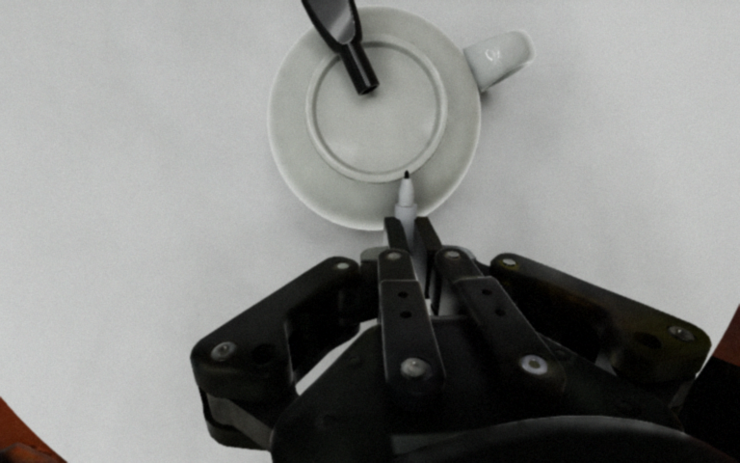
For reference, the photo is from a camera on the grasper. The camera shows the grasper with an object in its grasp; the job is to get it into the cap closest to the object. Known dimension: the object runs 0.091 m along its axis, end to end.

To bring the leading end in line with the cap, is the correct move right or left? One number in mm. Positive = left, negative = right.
0.2

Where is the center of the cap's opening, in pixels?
(369, 90)

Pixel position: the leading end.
(406, 169)

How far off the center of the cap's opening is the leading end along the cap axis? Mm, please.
36.7 mm

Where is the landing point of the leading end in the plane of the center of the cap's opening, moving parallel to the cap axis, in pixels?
(370, 91)

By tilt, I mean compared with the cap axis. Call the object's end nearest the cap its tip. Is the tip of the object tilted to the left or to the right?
The tip is tilted to the right.

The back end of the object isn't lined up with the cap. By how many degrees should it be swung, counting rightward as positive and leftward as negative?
+26°

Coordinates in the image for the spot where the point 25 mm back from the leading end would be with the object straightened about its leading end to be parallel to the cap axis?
(430, 219)

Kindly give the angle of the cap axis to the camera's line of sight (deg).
78 degrees

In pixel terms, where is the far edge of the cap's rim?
(370, 91)

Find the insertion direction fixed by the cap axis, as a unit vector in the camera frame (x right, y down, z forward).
[-0.44, -0.89, -0.13]

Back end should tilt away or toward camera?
toward

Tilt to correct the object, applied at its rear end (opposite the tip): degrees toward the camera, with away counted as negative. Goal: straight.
7°

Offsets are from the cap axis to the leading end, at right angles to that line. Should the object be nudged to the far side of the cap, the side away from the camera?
No

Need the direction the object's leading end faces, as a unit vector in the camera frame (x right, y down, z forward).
[0.00, -0.96, -0.29]
